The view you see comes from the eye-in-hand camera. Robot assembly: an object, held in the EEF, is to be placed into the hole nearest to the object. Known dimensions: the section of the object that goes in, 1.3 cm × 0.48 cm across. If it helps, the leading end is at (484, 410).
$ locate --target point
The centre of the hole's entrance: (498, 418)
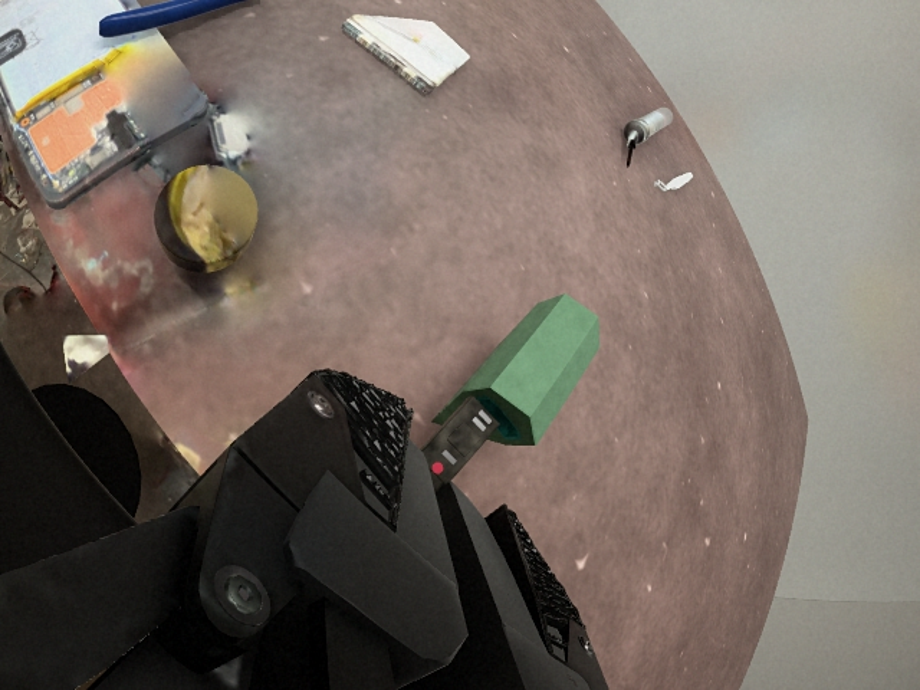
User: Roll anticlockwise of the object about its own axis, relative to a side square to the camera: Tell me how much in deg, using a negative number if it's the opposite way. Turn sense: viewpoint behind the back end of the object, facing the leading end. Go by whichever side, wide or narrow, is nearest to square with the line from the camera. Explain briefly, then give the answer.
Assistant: Across its leading end, its midline runs from (471, 395) to (498, 424)
Square to the camera, that would run from (469, 396) to (500, 423)
So it's rolled about 16° clockwise
=> -16

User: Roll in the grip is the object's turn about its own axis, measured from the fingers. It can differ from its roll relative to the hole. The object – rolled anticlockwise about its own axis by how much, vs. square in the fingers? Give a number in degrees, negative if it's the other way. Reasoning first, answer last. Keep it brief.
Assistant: Across its leading end, its midline runs from (471, 395) to (498, 424)
Square in the fingers, that would run from (471, 395) to (497, 424)
So it's rolled about 2° anticlockwise
=> 2

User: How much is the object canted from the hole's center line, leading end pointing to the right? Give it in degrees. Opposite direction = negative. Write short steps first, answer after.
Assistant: Leading end at (484, 410)
20 mm back along its center line: (443, 456)
If it were straight, that would be at (446, 456)
The difference has a component of 3.1 px to the left
At about 3.36 px/mm, that's 3.1 / 3.36 = 0.9 mm
Its back end leans asin(0.9 / 20) = 3° that way, so its leading end points to the right
=> 3

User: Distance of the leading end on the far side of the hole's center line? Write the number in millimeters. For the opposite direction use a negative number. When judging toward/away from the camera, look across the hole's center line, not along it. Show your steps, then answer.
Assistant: Leading end at (484, 410), hole at (498, 418)
Gap along the axis ≈ 1.7 mm
Pushed straight in, it lands at (487, 406)
Its miss has a component of 2.8 px nearer to the camera
Scale that way ≈ 1.48 px/mm
Offset = 2.8 / 1.48 = 1.9 mm
=> -1.9

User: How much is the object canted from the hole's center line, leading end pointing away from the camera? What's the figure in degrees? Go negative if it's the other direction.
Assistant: -7

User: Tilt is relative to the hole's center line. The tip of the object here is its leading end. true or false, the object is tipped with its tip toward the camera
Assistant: true

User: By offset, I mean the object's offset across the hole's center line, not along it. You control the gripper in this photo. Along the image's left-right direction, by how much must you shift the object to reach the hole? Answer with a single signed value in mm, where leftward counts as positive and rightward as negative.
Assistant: -5.2 mm

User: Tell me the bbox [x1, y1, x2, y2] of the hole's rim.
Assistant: [477, 399, 517, 436]

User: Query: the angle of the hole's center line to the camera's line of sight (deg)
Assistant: 62°

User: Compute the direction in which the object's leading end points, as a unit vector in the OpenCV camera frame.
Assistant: [0.64, -0.65, 0.41]

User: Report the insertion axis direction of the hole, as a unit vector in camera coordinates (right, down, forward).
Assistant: [0.58, -0.62, 0.53]
